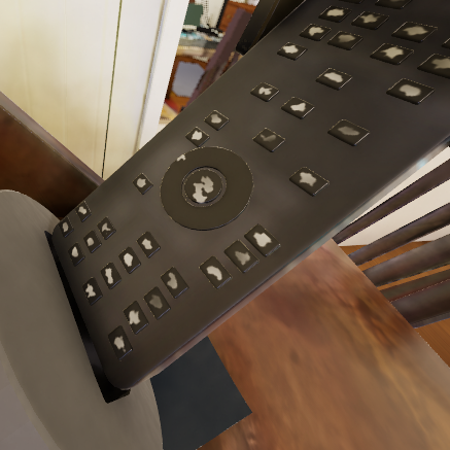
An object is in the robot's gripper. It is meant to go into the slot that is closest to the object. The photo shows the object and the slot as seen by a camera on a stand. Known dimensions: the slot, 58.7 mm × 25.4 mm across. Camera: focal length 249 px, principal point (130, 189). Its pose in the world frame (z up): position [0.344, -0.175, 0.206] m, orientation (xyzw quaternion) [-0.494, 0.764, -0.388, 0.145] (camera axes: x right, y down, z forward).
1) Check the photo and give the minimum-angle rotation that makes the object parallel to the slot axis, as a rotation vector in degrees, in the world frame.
[12, -1, -1]

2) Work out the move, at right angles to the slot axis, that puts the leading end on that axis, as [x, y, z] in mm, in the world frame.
[0.8, -0.2, -0.3]

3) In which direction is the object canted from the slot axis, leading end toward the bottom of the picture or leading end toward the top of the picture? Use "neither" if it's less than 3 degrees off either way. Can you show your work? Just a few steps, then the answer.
Leading end at (93, 299)
50 mm back along its center line: (201, 207)
If it were straight, that would be at (207, 221)
The difference has a component of 13.8 px toward the top of the picture
At about 2.93 px/mm, that's 13.8 / 2.93 = 4.7 mm
Its tail end leans asin(4.7 / 50) = 5° that way, so its leading end points toward the bottom of the picture
Answer: down

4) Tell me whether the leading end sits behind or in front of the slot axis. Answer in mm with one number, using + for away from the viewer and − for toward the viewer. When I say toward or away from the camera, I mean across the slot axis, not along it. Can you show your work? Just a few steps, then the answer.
Leading end at (93, 299), slot at (84, 303)
Gap along the axis ≈ 3.4 mm
Pushed straight in, it lands at (85, 305)
Its miss has a component of 0.6 px toward the viewer
Scale that way ≈ 0.94 px/mm
Offset = 0.6 / 0.94 = 0.6 mm
Answer: -0.6

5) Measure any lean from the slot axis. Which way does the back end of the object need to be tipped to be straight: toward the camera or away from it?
The back end needs to be tipped away from the camera.

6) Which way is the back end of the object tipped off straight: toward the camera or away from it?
The back end is tipped toward the camera.

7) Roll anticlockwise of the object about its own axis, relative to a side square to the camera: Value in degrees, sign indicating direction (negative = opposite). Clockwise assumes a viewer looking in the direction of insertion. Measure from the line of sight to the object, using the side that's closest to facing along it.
-23
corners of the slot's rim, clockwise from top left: (43, 228), (74, 250), (133, 392), (104, 404)
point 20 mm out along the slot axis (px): (131, 271)
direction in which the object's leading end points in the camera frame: [-0.74, 0.66, 0.09]
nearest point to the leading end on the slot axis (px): (92, 298)
